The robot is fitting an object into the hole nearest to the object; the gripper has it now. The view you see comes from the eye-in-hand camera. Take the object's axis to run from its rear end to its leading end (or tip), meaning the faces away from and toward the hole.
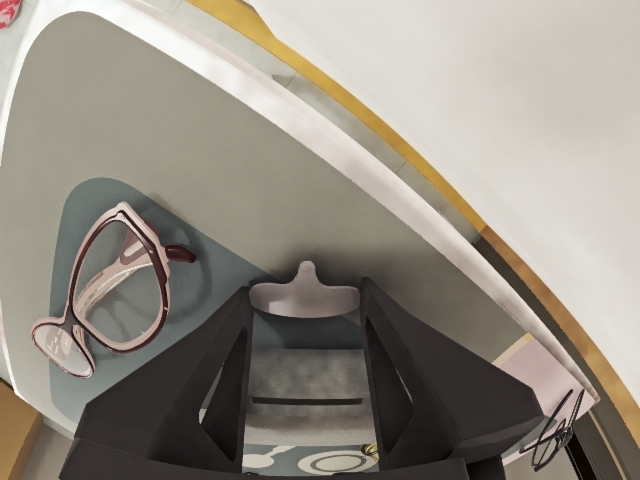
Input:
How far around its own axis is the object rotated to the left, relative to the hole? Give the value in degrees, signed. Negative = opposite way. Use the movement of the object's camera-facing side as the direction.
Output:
-1
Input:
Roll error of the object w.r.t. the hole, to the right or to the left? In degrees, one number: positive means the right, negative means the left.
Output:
1
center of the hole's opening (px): (307,402)
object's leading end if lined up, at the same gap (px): (310,367)
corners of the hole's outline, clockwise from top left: (251,396), (363,398), (364,404), (250,402)
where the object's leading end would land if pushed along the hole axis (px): (301,354)
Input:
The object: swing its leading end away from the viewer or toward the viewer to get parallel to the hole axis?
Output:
toward
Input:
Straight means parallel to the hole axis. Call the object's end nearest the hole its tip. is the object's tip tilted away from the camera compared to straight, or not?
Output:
yes
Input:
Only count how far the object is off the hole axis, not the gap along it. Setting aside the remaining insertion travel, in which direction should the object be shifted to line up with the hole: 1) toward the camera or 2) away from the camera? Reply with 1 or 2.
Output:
1
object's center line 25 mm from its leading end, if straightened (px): (305,264)
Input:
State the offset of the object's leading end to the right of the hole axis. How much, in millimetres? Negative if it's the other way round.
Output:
-3.9
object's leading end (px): (303,316)
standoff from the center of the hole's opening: 24.1 mm
